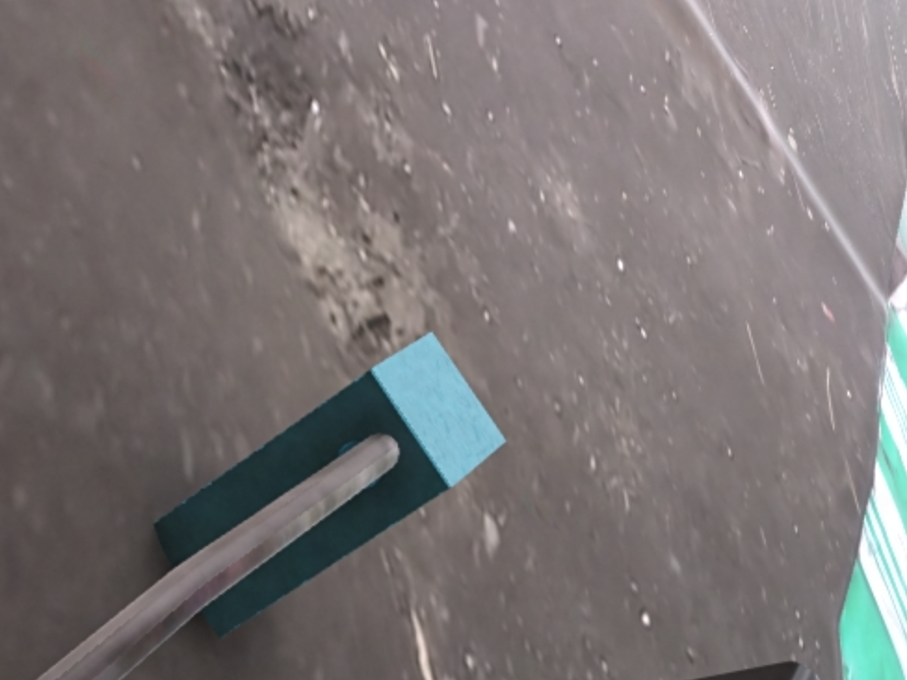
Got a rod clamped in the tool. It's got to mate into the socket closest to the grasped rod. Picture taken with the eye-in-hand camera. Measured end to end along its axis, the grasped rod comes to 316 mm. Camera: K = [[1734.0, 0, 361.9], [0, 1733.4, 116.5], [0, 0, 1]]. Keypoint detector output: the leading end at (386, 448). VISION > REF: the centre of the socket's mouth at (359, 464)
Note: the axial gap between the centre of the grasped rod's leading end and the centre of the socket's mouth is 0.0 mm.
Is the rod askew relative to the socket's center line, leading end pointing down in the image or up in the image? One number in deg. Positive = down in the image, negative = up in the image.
-0.7

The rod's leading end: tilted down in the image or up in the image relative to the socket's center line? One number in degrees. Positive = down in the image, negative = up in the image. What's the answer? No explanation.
-0.7

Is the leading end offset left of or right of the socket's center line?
right

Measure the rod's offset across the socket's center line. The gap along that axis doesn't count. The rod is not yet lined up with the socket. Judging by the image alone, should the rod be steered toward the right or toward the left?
Toward the left

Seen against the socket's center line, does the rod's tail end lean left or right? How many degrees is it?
0.0°

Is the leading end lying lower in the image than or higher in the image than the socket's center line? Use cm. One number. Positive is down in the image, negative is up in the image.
-0.44

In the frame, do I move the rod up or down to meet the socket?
down
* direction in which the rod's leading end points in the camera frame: [0.41, -0.13, 0.90]
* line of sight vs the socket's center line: 30.5°
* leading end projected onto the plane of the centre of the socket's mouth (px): (386, 448)
